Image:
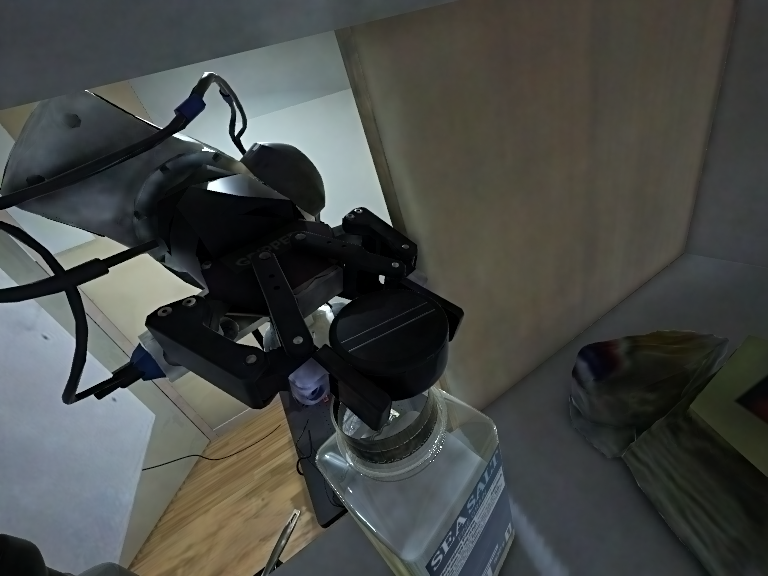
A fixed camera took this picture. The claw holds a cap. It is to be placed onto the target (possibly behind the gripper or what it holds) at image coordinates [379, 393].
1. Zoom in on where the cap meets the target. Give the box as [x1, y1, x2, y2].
[260, 250, 480, 470]
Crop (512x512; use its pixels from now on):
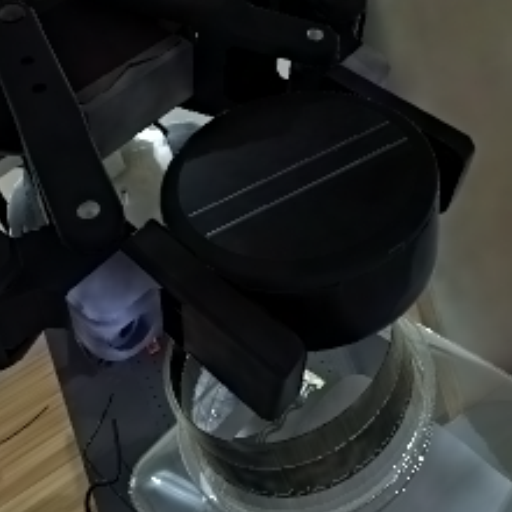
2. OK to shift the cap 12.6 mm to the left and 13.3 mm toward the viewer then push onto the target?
Not yet. Tilt the cap's upper end 8° to the left and 7° away from the viewer, pivoting on its leading end. Then make that move, and push it straight on.
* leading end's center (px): x=307, y=241
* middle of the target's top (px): x=278, y=333
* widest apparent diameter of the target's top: 252 px
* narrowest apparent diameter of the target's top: 190 px
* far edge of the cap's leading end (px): x=273, y=163
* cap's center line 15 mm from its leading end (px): x=299, y=188
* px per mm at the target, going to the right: 5.1
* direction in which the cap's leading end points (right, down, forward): [0.12, 0.82, 0.56]
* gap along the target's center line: 7.2 mm
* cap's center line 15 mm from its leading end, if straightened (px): x=286, y=187
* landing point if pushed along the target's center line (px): x=316, y=265
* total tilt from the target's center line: 10°
